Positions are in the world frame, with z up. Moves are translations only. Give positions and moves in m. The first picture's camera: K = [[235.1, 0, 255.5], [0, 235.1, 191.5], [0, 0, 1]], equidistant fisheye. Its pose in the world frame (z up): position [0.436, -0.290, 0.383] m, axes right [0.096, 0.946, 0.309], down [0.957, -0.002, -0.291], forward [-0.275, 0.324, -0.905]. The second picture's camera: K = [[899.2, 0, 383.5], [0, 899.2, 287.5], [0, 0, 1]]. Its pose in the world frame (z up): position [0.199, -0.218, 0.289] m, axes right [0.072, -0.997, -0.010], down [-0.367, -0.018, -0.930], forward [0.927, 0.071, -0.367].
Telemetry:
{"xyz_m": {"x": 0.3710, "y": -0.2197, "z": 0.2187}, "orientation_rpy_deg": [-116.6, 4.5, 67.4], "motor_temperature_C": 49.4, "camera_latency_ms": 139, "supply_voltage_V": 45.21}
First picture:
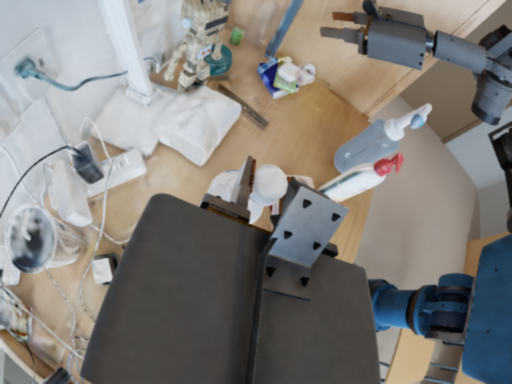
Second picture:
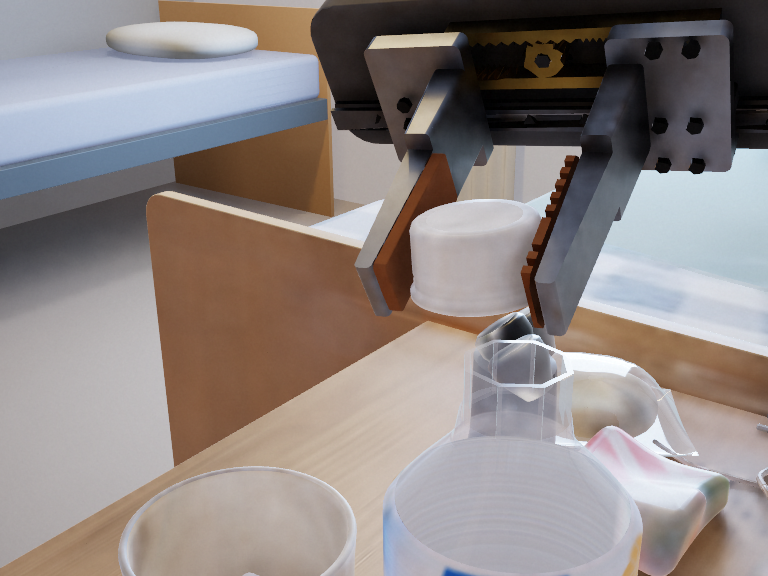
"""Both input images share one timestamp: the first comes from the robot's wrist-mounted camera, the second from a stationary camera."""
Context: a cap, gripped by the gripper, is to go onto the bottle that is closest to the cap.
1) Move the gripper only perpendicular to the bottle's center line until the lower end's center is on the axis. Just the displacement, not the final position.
{"x": -0.0059, "y": -0.0084, "z": 0.0000}
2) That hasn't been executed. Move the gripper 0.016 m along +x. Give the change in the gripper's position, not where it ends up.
{"x": 0.0160, "y": 0.0000, "z": 0.0000}
